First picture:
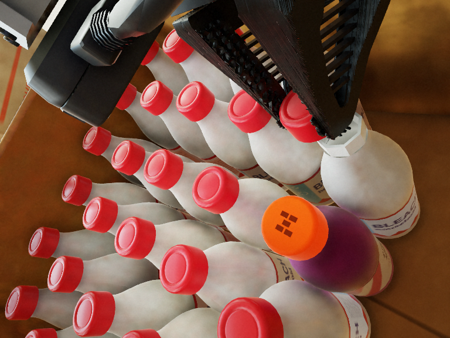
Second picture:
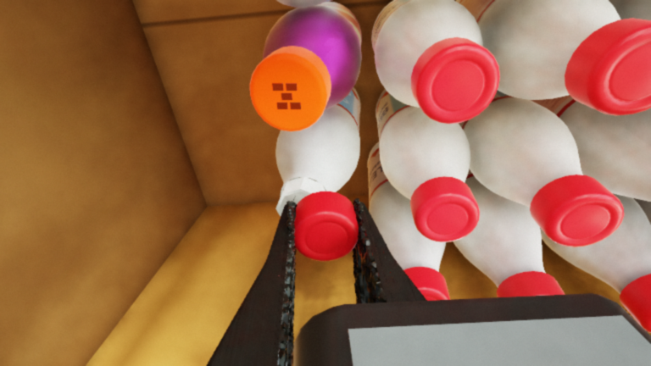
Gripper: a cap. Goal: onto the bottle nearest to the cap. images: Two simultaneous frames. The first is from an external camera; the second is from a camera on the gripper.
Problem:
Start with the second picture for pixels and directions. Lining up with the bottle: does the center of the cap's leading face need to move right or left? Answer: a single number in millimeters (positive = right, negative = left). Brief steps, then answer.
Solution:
Leading end at (324, 217), bottle at (301, 210)
Gap along the axis ≈ 3.1 mm
Pushed straight on, it lands at (324, 213)
Its miss has a component of 23.9 px right
Scale that way ≈ 2.13 px/mm
Offset = 23.9 / 2.13 = 11.2 mm
So: -11.2

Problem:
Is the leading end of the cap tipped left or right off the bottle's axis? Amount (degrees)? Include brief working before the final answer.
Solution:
Leading end at (324, 217)
10 mm back along its center line: (325, 232)
If it were straight, that would be at (321, 231)
The difference has a component of 3.9 px right
At about 2.31 px/mm, that's 3.9 / 2.31 = 1.7 mm
Its back end leans asin(1.7 / 10) = 10° that way, so its leading end points left
So: 10° left
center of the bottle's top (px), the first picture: (337, 127)
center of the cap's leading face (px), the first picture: (316, 118)
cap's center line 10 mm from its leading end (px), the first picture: (306, 107)
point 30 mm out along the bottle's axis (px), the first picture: (317, 93)
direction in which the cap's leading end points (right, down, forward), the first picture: [0.66, 0.43, 0.61]
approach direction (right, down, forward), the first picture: [0.57, 0.37, 0.74]
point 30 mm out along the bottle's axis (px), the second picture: (287, 256)
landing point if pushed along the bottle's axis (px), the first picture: (318, 121)

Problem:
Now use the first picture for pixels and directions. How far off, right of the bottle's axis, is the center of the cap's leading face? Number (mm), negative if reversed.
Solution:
-6.1

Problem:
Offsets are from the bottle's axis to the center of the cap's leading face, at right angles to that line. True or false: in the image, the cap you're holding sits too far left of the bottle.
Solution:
True

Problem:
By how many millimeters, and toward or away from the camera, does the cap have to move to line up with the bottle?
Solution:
9.5 mm toward the camera.

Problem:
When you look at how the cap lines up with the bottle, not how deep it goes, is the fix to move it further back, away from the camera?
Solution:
No
